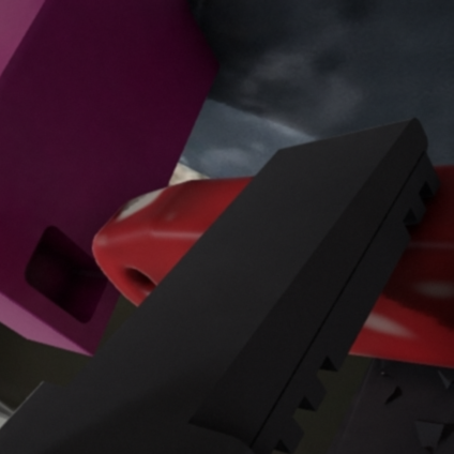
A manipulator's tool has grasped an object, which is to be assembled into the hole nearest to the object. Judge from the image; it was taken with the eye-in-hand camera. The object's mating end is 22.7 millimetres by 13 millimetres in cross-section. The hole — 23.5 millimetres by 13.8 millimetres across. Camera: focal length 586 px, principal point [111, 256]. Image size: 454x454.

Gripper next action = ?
Swing the object's rear end 16° further from the camera, pivoting on its leading end. Roll it 14° anticlockwise, as seen from its rear end. Shift the object 5 mm toward the bottom of the picture and 1 mm further from the camera. Then slide it straight in.
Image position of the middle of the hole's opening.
[69, 276]
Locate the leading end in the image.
[126, 257]
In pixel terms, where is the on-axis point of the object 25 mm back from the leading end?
[210, 260]
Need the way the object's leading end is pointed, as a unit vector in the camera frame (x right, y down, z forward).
[-0.53, -0.02, 0.85]
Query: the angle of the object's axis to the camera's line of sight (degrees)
33
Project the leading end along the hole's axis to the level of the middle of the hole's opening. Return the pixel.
[69, 251]
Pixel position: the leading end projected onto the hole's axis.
[125, 284]
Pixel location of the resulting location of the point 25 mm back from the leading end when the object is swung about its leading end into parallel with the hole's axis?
[237, 269]
